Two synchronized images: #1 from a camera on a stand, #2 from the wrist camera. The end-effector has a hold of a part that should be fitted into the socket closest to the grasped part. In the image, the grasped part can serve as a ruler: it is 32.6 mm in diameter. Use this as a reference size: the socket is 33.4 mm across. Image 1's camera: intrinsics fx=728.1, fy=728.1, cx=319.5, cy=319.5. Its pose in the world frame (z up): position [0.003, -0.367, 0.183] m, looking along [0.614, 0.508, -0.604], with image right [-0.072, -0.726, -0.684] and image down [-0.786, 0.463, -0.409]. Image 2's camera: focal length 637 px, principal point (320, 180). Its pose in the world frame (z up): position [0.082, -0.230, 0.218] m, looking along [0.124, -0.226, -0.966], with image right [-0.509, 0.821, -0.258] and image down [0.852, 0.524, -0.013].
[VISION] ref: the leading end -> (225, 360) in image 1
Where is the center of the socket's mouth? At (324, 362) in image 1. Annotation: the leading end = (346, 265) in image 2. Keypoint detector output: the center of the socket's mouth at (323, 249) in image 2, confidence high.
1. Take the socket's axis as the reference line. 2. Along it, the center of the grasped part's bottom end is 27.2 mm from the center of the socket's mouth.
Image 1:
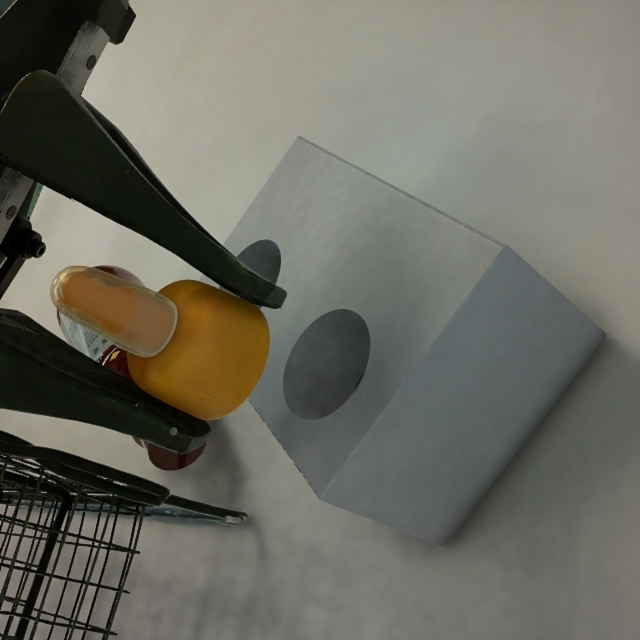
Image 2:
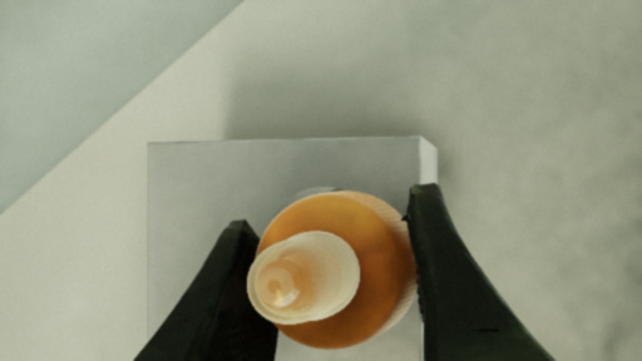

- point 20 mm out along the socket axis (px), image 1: (273, 334)
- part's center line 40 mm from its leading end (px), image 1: (96, 299)
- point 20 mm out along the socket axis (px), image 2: (302, 257)
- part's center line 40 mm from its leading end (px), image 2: (288, 272)
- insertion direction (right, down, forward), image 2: [0.26, 0.01, 0.97]
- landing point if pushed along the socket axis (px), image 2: (369, 253)
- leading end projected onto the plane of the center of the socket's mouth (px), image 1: (298, 396)

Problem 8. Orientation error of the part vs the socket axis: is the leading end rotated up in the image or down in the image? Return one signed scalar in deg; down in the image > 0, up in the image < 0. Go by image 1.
-0.4

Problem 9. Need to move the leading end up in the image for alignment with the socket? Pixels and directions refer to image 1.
yes

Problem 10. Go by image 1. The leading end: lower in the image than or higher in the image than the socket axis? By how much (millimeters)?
lower, 11.8 mm

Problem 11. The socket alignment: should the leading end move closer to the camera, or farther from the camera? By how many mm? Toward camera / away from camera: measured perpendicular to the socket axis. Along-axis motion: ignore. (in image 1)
closer, 3.5 mm

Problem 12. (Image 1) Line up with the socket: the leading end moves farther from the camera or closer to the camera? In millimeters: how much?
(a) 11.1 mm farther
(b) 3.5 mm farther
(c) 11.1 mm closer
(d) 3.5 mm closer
d

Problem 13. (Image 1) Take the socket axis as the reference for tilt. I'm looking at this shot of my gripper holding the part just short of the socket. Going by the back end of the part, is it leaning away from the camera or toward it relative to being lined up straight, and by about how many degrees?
Toward the camera, 5.0°

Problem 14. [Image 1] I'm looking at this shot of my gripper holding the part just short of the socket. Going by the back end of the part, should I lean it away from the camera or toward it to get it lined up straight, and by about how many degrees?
Away from the camera, 5.0°

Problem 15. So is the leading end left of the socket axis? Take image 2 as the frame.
no

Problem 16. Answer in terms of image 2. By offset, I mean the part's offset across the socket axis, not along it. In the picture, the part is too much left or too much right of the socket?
Too much right
